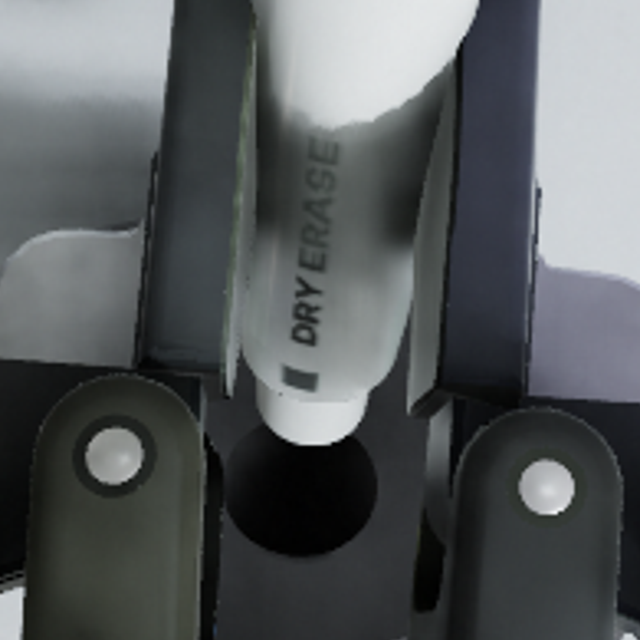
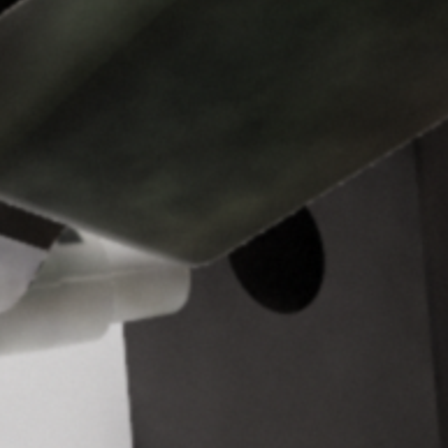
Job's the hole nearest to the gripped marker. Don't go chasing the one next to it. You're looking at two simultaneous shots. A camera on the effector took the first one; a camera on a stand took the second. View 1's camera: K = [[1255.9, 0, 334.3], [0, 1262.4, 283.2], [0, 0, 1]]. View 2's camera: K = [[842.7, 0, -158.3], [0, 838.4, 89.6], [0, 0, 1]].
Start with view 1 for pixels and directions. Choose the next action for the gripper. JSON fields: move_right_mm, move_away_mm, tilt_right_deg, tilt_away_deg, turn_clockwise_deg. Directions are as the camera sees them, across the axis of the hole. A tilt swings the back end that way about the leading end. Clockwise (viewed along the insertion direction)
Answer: {"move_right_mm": -0.5, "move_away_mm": -1.9, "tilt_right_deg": -1, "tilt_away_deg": 0, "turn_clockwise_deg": 0}
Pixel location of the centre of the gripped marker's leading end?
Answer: [310, 401]
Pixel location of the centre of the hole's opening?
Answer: [299, 483]
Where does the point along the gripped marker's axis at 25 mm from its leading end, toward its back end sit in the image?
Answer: [326, 277]
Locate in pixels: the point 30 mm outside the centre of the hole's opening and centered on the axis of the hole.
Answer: [310, 358]
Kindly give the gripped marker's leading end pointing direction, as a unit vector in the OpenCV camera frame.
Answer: [-0.08, 0.59, 0.80]
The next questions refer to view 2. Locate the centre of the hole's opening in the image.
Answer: [270, 245]
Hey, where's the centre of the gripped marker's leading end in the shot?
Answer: [165, 267]
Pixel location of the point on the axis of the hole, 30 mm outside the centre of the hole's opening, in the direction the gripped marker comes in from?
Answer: [96, 268]
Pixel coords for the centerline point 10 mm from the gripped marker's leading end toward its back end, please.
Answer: [105, 275]
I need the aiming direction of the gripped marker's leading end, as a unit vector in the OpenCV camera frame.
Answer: [0.97, -0.05, 0.24]
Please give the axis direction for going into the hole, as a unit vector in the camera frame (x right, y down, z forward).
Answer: [0.97, -0.06, 0.25]
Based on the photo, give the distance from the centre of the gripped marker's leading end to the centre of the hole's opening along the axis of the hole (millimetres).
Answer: 17.8
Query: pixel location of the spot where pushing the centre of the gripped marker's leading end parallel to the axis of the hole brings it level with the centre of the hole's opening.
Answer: [265, 254]
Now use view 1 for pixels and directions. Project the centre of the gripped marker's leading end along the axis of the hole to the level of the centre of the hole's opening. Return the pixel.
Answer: [304, 471]
